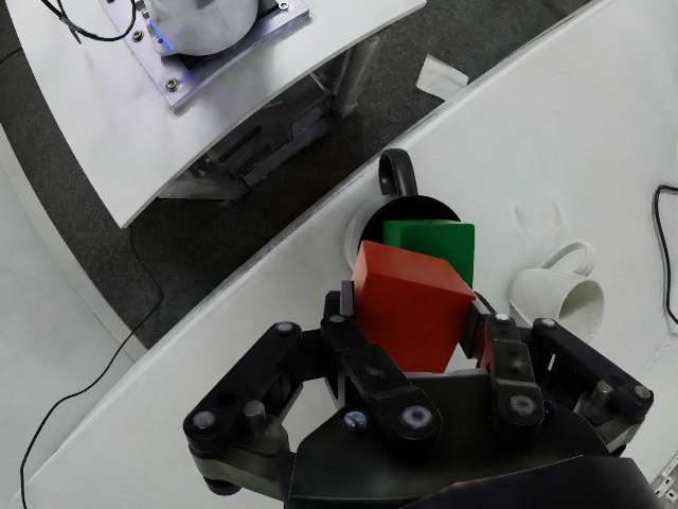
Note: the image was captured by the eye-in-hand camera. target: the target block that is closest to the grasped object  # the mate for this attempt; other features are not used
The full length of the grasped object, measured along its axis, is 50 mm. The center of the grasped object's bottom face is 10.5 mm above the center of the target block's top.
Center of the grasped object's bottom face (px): (393, 289)
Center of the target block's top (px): (439, 264)
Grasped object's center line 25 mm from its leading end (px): (399, 309)
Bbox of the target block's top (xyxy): [400, 223, 476, 306]
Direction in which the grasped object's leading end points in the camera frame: [0.02, -0.31, 0.95]
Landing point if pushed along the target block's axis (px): (388, 284)

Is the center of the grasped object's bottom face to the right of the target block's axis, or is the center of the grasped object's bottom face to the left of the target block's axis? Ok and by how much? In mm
31.9 mm left

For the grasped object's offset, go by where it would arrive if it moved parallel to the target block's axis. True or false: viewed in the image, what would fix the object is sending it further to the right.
True

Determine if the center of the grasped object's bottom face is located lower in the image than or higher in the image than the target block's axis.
Lower

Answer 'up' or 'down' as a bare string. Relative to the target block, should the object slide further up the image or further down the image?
up

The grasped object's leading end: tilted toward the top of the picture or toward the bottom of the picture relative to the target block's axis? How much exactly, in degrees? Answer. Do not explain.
8.9 degrees up

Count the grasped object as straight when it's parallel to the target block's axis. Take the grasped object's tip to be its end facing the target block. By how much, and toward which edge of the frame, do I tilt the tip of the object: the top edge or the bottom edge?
8.9° toward the bottom edge

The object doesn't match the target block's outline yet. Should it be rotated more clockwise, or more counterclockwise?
It should be rotated more counterclockwise.

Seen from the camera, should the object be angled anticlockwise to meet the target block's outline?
Yes

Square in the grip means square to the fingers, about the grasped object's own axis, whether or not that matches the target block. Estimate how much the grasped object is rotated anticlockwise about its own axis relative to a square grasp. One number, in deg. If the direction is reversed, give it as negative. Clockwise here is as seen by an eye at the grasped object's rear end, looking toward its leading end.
-13.3

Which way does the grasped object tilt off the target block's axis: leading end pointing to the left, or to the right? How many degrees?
6.6 degrees right
